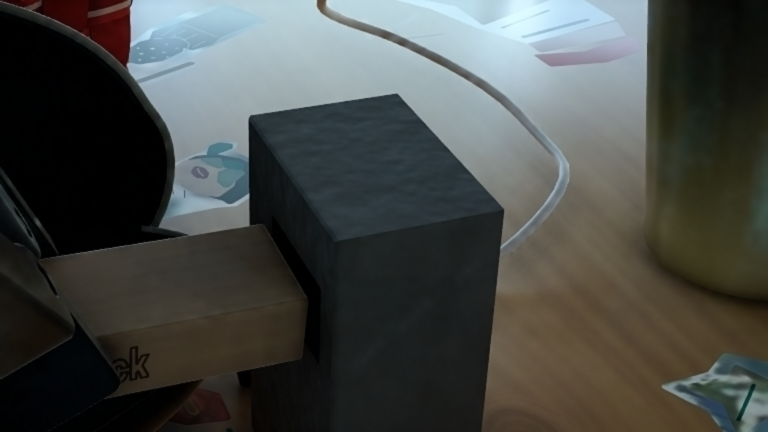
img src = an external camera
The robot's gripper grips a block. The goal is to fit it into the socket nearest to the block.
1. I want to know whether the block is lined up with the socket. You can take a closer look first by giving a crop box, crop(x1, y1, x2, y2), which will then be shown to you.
crop(70, 80, 410, 420)
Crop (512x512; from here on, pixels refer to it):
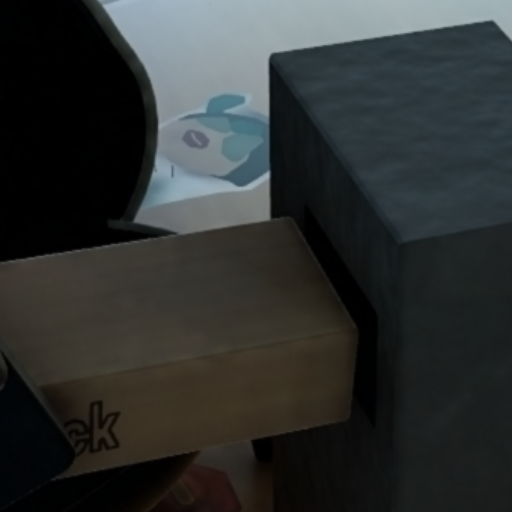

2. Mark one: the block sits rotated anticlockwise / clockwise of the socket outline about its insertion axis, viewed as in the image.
clockwise

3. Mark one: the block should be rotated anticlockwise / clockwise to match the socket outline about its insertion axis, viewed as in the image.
anticlockwise

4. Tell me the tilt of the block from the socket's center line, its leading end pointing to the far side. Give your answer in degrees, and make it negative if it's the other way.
3

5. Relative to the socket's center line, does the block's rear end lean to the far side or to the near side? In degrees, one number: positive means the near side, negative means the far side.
3
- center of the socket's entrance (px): (339, 313)
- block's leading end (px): (321, 316)
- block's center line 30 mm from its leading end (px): (90, 357)
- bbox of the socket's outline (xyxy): [304, 201, 377, 430]
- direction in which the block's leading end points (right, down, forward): [0.91, -0.15, 0.39]
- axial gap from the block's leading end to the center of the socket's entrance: 2.5 mm
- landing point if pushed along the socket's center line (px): (339, 312)
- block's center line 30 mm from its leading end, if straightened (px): (88, 362)
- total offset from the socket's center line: 0.2 mm
